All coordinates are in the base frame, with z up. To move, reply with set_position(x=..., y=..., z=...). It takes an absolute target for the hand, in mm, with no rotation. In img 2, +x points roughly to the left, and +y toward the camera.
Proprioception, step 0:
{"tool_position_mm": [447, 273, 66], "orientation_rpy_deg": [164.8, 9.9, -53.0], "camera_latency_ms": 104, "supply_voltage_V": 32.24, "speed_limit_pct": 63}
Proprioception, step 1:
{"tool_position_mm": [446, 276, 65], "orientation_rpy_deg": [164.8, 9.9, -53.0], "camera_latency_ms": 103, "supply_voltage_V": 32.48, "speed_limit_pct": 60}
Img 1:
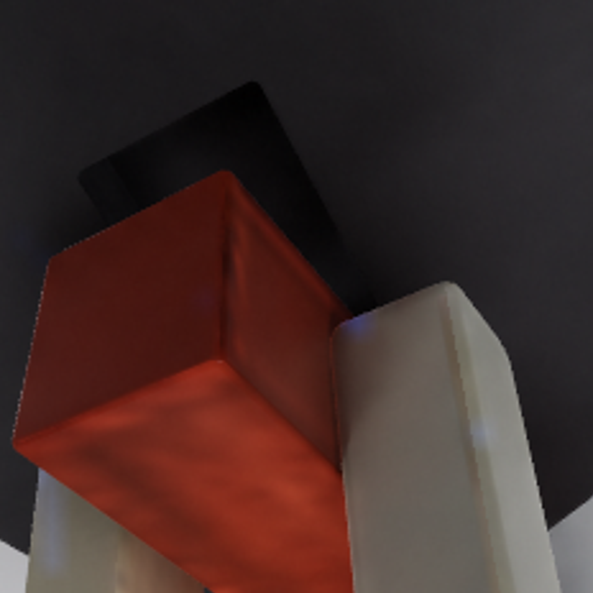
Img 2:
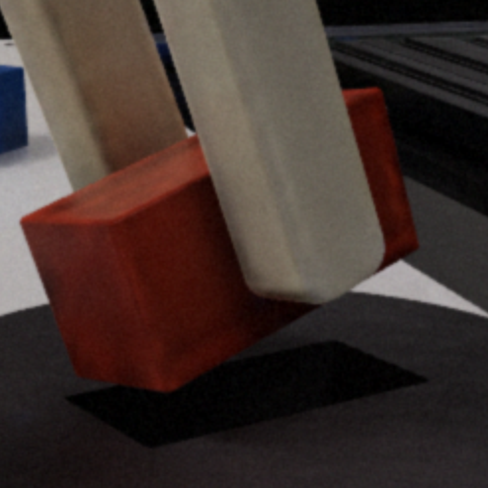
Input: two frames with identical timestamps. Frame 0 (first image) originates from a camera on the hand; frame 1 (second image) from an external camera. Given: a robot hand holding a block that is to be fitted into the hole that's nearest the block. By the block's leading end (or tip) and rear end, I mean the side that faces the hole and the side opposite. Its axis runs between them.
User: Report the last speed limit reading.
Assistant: 60%

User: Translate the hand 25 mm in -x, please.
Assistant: set_position(x=421, y=276, z=65)

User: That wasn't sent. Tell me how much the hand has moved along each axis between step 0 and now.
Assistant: [-1, 3, -1]
